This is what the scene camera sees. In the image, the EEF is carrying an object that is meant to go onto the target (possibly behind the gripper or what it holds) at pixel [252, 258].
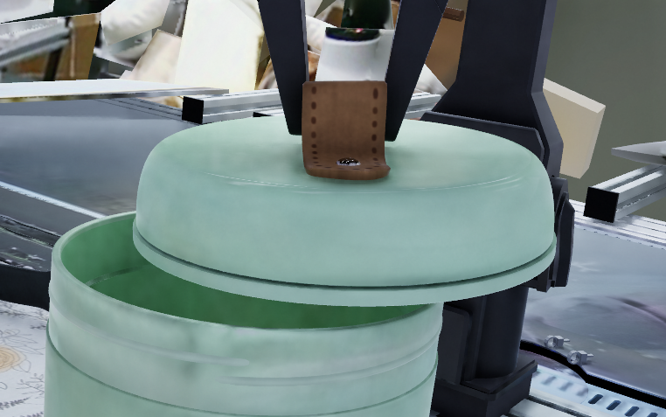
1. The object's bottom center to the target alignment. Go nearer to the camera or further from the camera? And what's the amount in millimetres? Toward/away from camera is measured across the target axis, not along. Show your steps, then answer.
Bottom at (343, 234), target at (252, 258)
Gap along the axis ≈ 8.3 mm
Pushed straight on, it lands at (340, 263)
Its miss has a component of 4.0 px further from the camera
Scale that way ≈ 1.1 px/mm
Offset = 4.0 / 1.1 = 3.6 mm
Final answer: 3.6 mm nearer
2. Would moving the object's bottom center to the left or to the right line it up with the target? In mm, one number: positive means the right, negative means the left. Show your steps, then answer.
Bottom at (343, 234), target at (252, 258)
Gap along the axis ≈ 8.3 mm
Pushed straight on, it lands at (340, 263)
Its miss has a component of 87.9 px to the right
Scale that way ≈ 3.7 px/mm
Offset = 87.9 / 3.7 = 23.8 mm
Final answer: -23.8
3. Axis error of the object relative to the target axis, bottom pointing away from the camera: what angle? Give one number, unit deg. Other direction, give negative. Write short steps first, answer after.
Bottom at (343, 234)
30 mm back along its center line: (347, 125)
If it were straight, that would be at (356, 125)
The difference has a component of 0.2 px nearer to the camera
At about 0.65 px/mm, that's 0.2 / 0.65 = 0.3 mm
Its tail end leans asin(0.3 / 30) = 1° that way, so its bottom points further from the camera
Final answer: 1
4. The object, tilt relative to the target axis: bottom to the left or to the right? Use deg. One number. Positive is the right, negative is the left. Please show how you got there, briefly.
Bottom at (343, 234)
30 mm back along its center line: (347, 125)
If it were straight, that would be at (356, 125)
The difference has a component of 8.9 px to the left
At about 3.8 px/mm, that's 8.9 / 3.8 = 2.3 mm
Its tail end leans asin(2.3 / 30) = 4° that way, so its bottom points to the right
Final answer: 4
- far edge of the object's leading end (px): (341, 185)
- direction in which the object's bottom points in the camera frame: [-0.03, 0.97, 0.26]
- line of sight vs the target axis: 73°
